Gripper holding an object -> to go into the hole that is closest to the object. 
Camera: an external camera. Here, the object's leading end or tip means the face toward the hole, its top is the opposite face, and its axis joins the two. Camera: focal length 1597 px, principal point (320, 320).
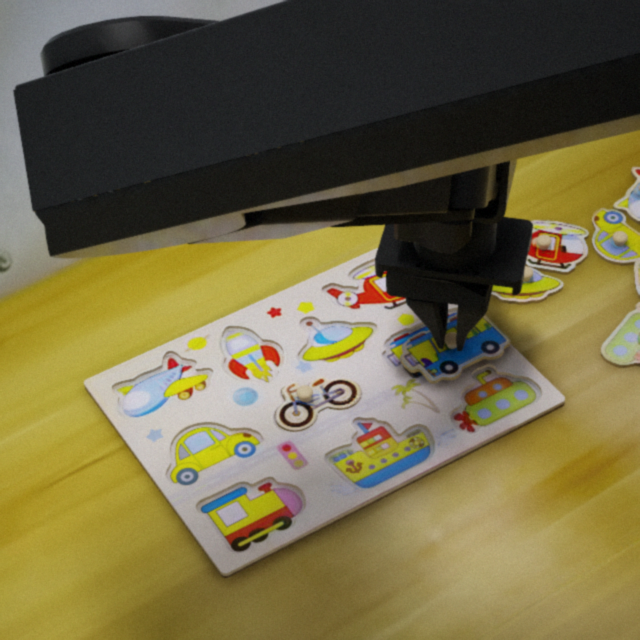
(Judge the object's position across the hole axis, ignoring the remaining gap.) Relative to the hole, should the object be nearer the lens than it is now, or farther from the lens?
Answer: Farther
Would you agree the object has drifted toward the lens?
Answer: Yes
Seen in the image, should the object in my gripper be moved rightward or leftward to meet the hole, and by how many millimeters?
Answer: Leftward, 12.9 mm
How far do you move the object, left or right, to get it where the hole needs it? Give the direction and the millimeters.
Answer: 12.9 mm left
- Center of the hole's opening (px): (435, 343)
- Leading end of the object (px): (452, 349)
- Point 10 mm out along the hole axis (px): (435, 334)
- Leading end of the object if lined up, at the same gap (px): (435, 341)
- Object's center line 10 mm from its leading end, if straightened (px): (452, 340)
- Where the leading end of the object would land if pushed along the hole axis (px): (452, 351)
